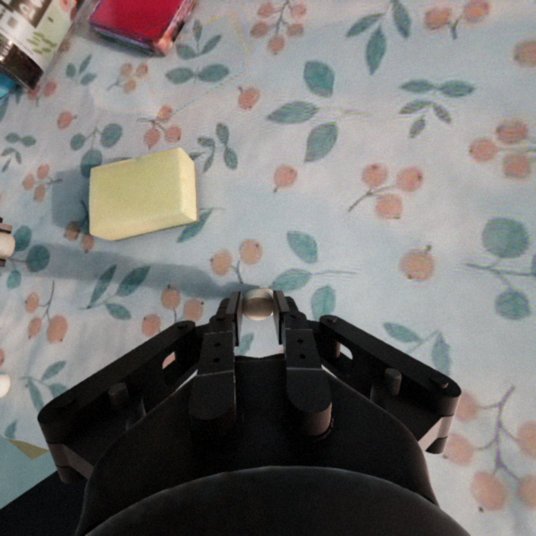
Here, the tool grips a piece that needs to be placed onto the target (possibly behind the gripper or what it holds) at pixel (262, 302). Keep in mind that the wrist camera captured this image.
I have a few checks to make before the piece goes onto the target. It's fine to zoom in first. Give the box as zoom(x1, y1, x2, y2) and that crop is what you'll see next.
zoom(210, 260, 310, 360)
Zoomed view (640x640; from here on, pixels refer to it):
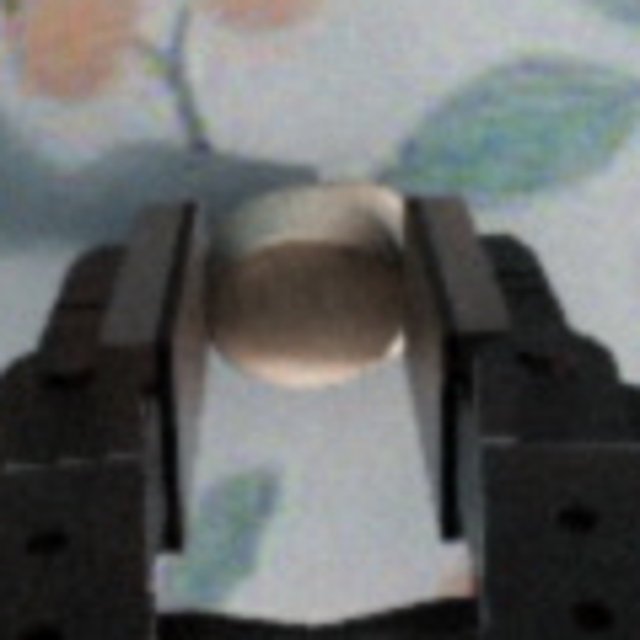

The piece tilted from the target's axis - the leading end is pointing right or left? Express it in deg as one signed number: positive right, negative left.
-12

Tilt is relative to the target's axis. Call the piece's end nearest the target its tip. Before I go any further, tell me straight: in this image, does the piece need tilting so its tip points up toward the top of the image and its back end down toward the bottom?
No

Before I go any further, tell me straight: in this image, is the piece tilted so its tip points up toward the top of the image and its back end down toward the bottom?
Yes

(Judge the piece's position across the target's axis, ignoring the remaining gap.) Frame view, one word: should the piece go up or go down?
down

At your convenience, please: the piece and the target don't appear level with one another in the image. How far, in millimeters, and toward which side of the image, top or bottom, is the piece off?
Toward the top, 1.8 mm
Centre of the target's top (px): (335, 274)
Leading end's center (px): (303, 261)
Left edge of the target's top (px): (245, 273)
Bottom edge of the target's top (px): (334, 368)
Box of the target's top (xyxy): [246, 181, 427, 368]
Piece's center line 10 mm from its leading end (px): (304, 317)
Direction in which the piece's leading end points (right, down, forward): [-0.06, -0.52, 0.85]
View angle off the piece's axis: 40°
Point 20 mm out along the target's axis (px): (296, 278)

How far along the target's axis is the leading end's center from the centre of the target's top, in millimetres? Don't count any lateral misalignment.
Unclear from nearly end-on: probably 3 to 21 mm. A look from the side would settle it.
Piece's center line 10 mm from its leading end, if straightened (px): (282, 263)
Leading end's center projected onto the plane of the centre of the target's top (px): (322, 260)
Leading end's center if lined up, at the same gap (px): (316, 276)
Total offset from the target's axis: 2.4 mm
